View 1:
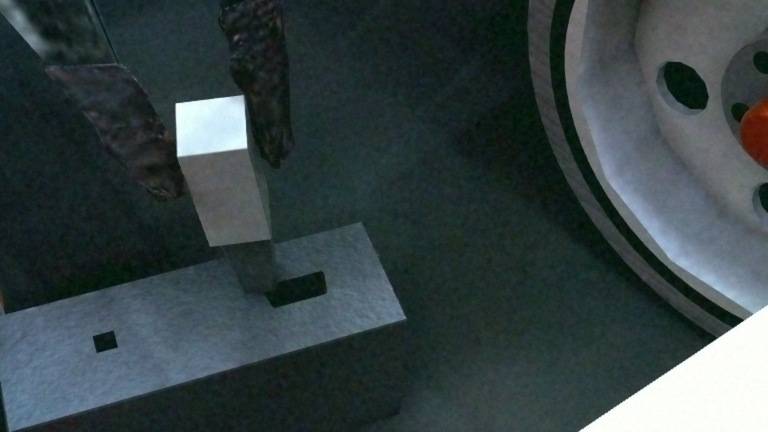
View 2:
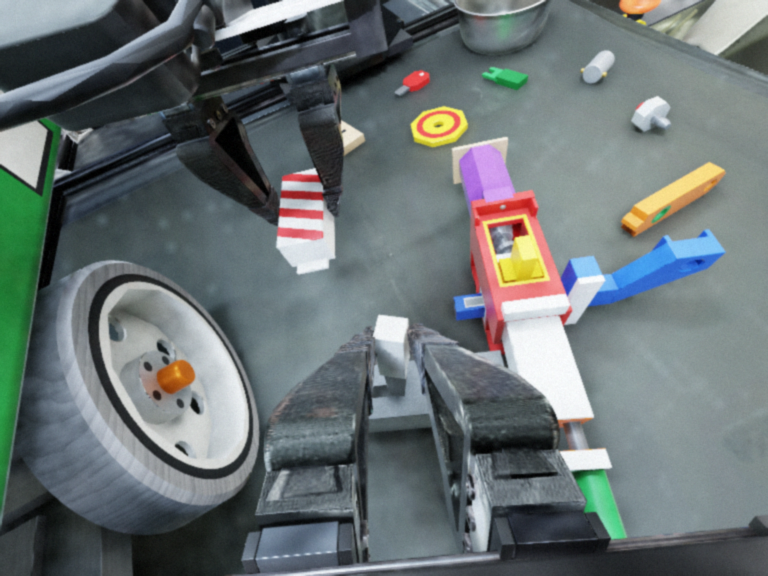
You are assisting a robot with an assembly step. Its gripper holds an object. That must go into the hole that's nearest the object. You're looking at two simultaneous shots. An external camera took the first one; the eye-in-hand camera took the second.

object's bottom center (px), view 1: (260, 286)
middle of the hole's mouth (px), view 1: (296, 289)
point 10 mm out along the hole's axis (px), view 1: (295, 263)
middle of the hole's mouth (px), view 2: (384, 390)
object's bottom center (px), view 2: (397, 392)
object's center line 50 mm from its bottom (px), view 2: (392, 347)
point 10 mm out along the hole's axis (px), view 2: (380, 386)
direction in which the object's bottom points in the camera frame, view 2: [0.08, 0.64, 0.77]
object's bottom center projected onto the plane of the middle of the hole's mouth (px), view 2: (398, 392)
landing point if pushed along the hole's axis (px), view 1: (261, 292)
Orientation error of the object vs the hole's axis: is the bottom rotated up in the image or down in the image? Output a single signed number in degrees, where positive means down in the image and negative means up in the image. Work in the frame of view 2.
+8
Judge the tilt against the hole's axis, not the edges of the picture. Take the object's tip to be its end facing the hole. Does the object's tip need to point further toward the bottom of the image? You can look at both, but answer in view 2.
No
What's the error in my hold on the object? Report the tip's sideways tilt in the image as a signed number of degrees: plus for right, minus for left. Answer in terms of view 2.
-7°
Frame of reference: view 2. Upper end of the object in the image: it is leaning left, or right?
right
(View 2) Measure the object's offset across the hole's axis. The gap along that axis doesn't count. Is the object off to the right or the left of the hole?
It's off to the right.
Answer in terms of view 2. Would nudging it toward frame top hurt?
No
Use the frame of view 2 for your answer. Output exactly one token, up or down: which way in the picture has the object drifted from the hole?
down
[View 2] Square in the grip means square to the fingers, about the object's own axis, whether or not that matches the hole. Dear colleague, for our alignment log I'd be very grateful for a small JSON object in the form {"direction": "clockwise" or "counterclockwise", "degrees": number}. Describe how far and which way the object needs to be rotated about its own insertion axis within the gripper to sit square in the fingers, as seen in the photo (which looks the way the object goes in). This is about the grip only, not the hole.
{"direction": "counterclockwise", "degrees": 15}
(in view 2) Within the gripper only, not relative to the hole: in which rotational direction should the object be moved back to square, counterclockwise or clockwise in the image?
Counterclockwise
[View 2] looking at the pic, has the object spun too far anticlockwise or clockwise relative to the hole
clockwise
